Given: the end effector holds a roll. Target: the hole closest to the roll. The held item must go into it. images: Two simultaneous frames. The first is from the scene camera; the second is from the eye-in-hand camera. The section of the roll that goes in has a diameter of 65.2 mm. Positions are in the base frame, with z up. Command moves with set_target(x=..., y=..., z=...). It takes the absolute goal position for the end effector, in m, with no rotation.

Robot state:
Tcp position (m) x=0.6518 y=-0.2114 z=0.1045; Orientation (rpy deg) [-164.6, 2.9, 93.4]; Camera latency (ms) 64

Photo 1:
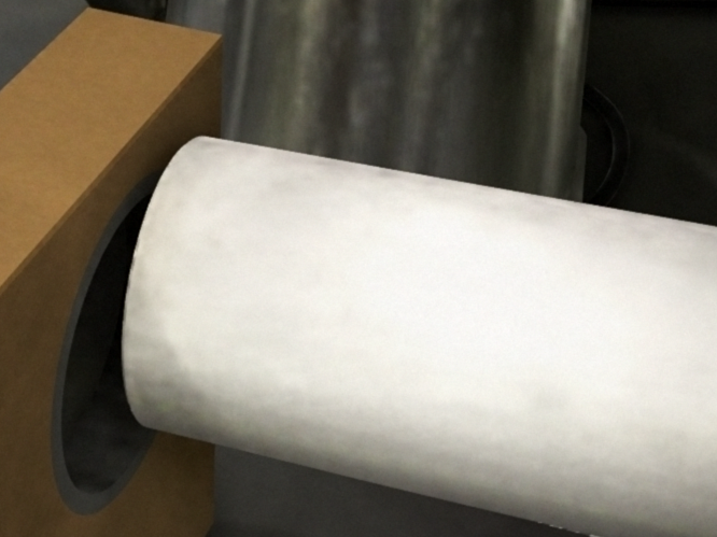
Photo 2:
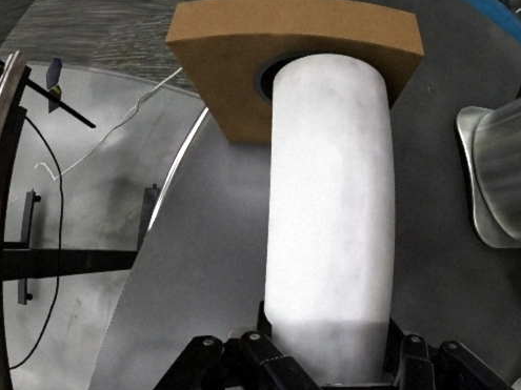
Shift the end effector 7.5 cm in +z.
set_target(x=0.6518, y=-0.2114, z=0.1795)
